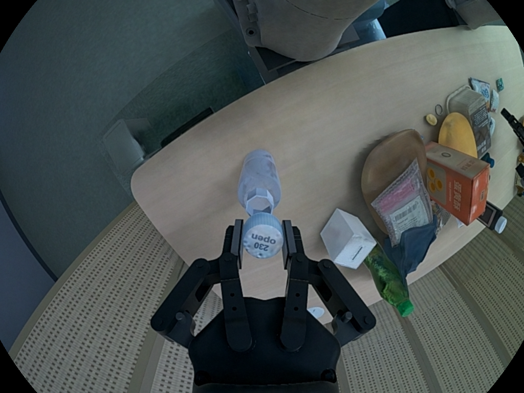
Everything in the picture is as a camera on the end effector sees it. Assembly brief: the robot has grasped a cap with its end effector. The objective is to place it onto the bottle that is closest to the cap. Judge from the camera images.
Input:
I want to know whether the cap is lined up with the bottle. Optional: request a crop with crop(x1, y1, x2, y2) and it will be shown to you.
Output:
crop(200, 170, 300, 270)
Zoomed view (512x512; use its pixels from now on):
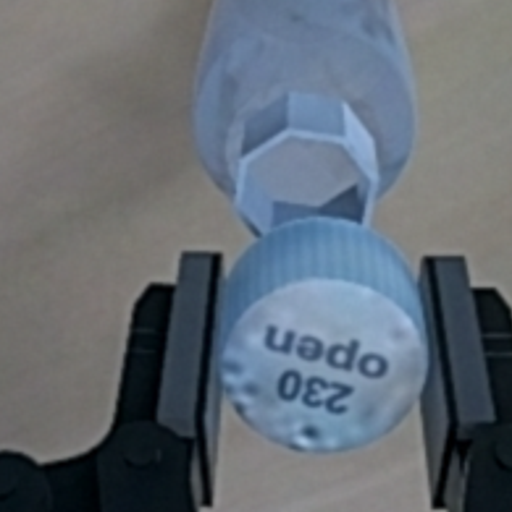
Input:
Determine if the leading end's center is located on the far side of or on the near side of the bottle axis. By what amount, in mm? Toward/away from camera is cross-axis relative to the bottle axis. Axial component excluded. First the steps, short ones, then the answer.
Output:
Leading end at [320, 305], bottle at [305, 194]
Gap along the axis ≈ 26.8 mm
Pushed straight on, it lands at [318, 229]
Its miss has a component of 34.9 px to the far side
Scale that way ≈ 4.54 px/mm
Offset = 34.9 / 4.54 = 7.7 mm
Answer: far side, 7.7 mm
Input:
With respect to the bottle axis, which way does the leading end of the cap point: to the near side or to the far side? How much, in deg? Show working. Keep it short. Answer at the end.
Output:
If it were straight, the cap would be seen about 34° from end-on
It's seen about 27° from end-on
Its back end leans 34 - 27 = 7° to the near side, so its leading end points to the far side
Answer: far side, 7 degrees
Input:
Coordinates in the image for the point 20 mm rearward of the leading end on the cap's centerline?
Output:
[323, 363]
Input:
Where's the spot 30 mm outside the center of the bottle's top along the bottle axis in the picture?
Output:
[306, 278]
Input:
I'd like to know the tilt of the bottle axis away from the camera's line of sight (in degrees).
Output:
28 degrees
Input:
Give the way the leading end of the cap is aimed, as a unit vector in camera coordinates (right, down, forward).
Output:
[-0.02, -0.30, 0.95]
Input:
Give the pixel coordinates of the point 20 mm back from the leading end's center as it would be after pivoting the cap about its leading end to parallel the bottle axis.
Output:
[322, 376]
